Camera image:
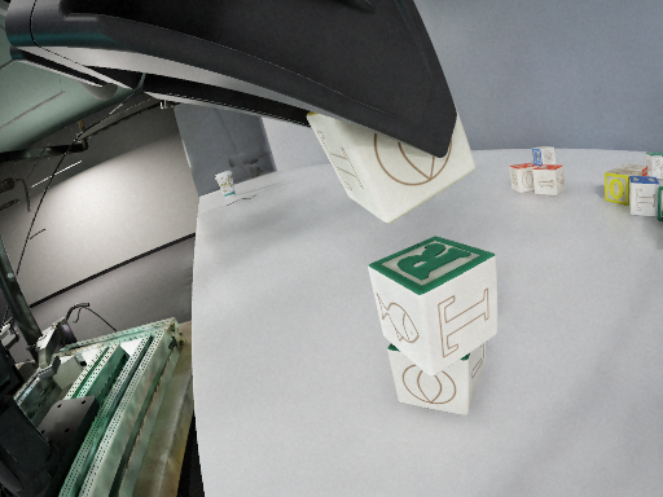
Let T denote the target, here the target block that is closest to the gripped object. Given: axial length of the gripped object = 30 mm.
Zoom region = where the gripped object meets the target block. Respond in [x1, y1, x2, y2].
[290, 140, 540, 390]
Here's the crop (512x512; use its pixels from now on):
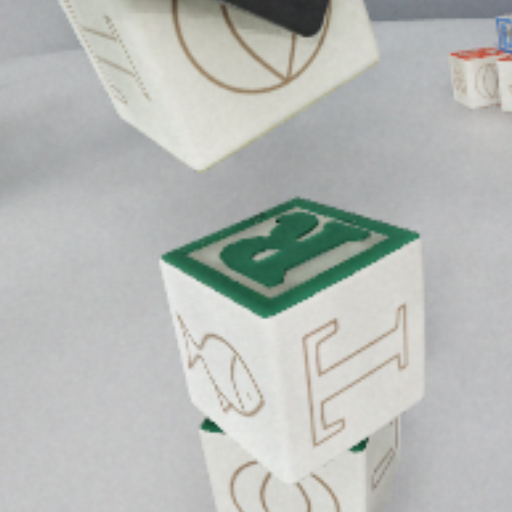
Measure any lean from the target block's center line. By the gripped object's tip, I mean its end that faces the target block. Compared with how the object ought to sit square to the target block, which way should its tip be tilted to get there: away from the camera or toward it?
Toward it
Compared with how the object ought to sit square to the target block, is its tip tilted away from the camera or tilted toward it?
Away from the camera
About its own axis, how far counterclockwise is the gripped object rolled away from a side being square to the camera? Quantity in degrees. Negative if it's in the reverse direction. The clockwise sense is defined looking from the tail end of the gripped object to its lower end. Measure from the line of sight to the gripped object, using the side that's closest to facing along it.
+22
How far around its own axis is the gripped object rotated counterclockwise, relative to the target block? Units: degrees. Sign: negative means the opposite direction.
-9
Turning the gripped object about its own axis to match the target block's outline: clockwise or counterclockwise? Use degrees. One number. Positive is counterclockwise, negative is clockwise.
+9
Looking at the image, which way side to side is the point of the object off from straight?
Right
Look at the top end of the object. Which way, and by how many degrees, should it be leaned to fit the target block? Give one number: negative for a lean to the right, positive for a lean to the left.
-10°
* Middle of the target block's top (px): (285, 243)
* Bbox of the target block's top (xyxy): [154, 193, 425, 317]
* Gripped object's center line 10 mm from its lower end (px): (215, 29)
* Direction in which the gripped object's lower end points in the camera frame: [0.45, 0.77, 0.45]
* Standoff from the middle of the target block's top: 23.6 mm
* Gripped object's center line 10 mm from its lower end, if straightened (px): (226, 22)
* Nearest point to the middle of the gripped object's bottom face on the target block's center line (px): (256, 90)
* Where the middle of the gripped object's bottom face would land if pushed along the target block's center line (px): (271, 243)
